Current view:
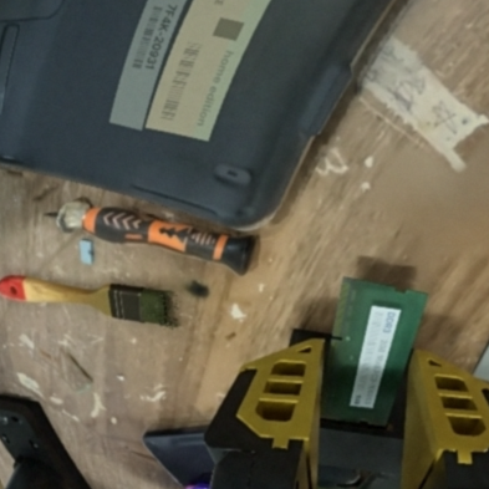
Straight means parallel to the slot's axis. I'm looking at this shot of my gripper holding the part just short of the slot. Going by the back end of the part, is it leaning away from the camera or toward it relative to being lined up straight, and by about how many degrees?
Away from the camera, 2°

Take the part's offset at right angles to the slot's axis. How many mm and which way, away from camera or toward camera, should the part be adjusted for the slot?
1.7 mm away from the camera.

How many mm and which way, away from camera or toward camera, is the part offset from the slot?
1.7 mm toward the camera.

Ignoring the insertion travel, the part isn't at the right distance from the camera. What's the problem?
It's too close to the camera.
